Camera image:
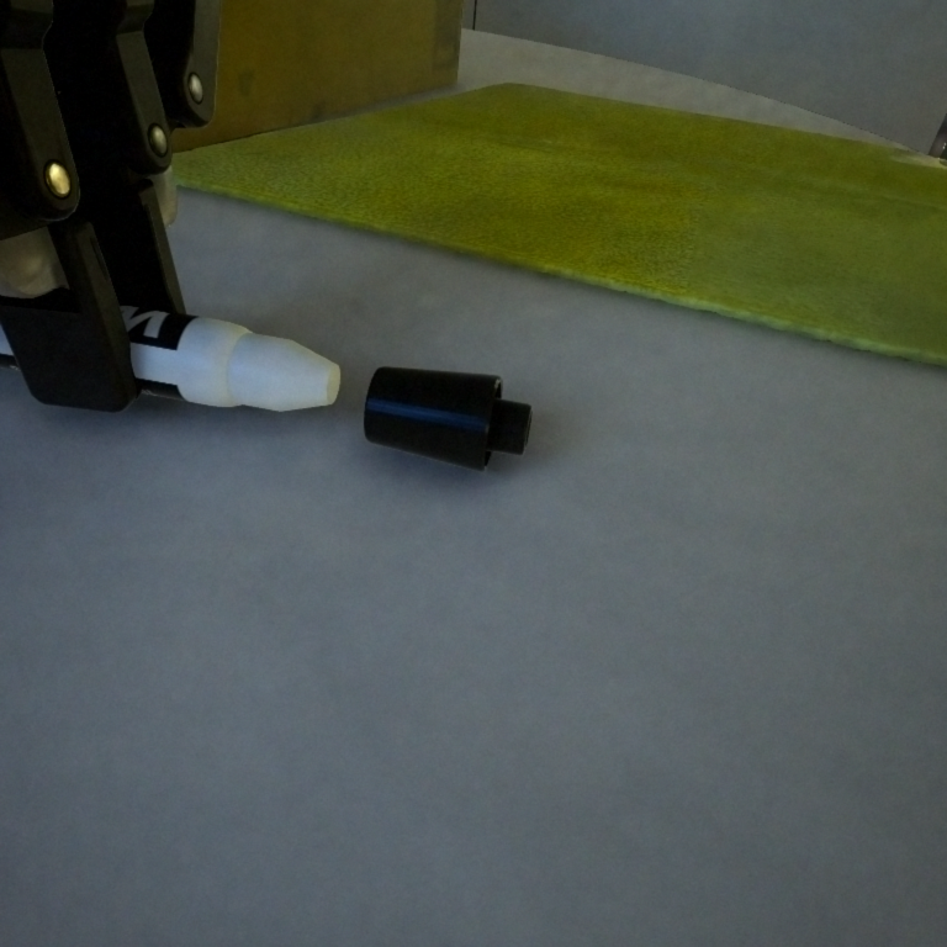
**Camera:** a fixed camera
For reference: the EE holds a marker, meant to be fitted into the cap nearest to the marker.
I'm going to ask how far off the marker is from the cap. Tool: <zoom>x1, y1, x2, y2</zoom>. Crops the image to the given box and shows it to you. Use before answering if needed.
<zoom>70, 180, 450, 560</zoom>
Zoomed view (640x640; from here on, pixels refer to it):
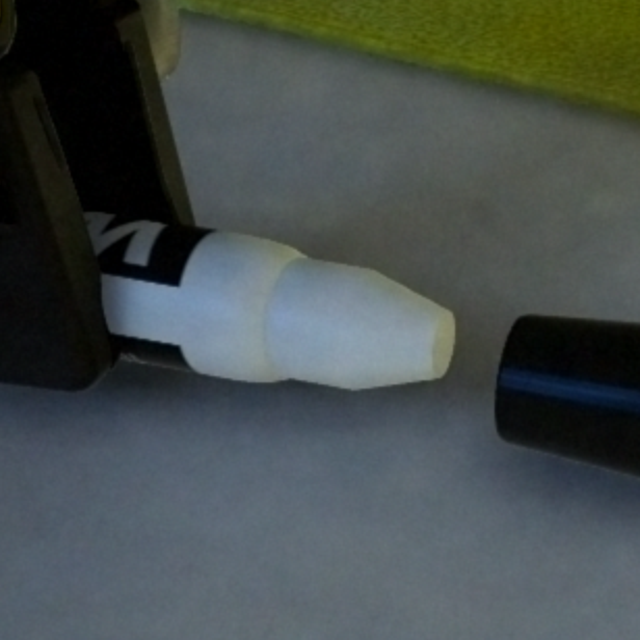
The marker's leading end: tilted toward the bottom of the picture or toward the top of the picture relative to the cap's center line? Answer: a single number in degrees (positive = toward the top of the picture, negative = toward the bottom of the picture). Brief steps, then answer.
Leading end at (443, 344)
30 mm back along its center line: (204, 300)
If it were straight, that would be at (205, 304)
The difference has a component of 3.3 px toward the top of the picture
At about 8.35 px/mm, that's 3.3 / 8.35 = 0.4 mm
Its tail end leans asin(0.4 / 30) = 1° that way, so its leading end points toward the bottom of the picture
=> -1
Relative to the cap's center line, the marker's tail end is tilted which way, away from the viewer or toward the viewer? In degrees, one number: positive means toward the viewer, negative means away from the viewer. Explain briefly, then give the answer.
Leading end at (443, 344)
30 mm back along its center line: (204, 300)
If it were straight, that would be at (205, 304)
The difference has a component of 1.8 px toward the viewer
At about 4.33 px/mm, that's 1.8 / 4.33 = 0.4 mm
Its tail end leans asin(0.4 / 30) = 1° that way, so its leading end points away from the viewer
=> 1
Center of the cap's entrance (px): (516, 378)
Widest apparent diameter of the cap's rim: 125 px
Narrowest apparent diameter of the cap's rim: 32 px
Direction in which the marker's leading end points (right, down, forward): [0.98, 0.19, -0.09]
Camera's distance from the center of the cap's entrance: 14.3 cm
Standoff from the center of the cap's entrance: 9.4 mm
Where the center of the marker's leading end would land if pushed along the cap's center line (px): (520, 357)
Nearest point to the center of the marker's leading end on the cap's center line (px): (440, 365)
